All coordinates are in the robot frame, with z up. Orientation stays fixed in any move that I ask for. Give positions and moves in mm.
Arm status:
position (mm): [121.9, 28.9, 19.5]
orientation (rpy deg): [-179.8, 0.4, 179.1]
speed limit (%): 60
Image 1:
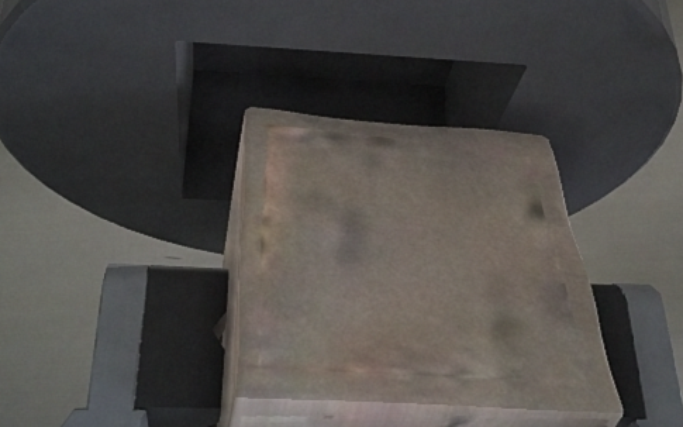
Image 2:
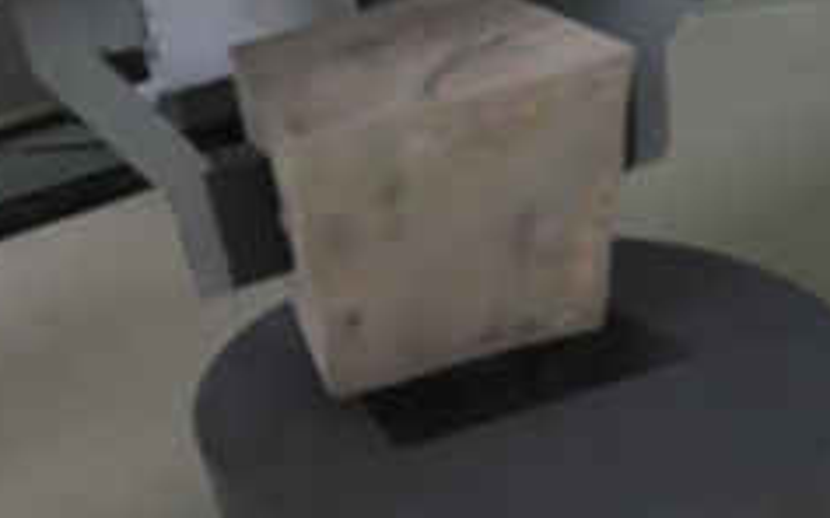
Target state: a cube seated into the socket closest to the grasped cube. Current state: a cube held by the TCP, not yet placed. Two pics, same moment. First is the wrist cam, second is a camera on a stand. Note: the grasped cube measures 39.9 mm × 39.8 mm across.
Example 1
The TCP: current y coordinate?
28.9 mm

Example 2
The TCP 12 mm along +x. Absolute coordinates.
[133.9, 28.9, 19.5]

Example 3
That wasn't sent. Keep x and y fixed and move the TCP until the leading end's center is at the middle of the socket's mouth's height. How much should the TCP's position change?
[0.0, 0.0, -9.0]
